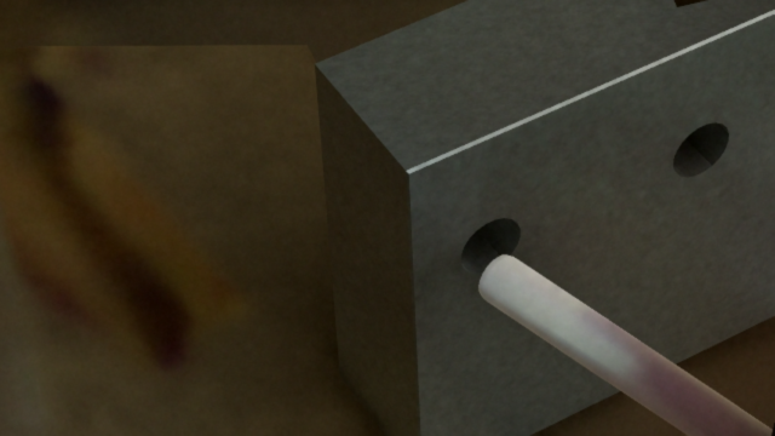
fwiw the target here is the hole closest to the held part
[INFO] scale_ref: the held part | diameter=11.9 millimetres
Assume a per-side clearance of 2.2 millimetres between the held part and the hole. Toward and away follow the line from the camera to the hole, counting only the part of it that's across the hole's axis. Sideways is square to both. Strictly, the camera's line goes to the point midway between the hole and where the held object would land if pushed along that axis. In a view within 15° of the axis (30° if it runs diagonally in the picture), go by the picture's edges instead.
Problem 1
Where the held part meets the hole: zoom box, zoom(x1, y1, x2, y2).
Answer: zoom(330, 126, 640, 436)
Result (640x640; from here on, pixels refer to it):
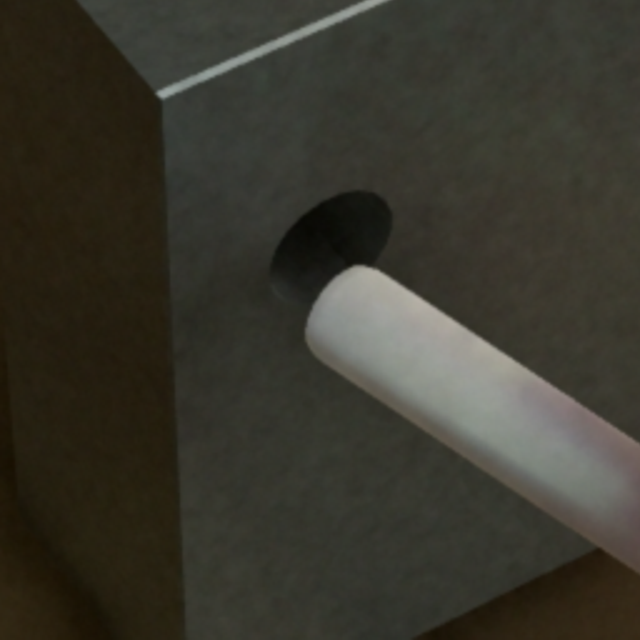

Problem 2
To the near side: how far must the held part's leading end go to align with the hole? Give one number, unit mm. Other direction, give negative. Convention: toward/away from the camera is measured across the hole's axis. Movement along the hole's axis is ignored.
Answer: -5.4

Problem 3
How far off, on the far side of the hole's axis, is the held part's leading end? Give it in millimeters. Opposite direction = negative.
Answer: -5.4

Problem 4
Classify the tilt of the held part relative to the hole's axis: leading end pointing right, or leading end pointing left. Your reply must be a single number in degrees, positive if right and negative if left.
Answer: -14

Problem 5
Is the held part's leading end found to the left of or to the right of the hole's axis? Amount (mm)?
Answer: Left, 3.9 mm

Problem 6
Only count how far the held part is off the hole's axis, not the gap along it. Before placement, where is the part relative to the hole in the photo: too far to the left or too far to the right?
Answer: It's too far to the left.
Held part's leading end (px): [335, 305]
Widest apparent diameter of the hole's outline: 144 px
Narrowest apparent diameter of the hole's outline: 84 px
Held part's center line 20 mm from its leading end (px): [467, 394]
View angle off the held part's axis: 60 degrees
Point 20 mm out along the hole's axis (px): [426, 358]
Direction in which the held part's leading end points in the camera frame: [-0.70, -0.47, 0.54]
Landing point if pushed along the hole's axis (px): [286, 248]
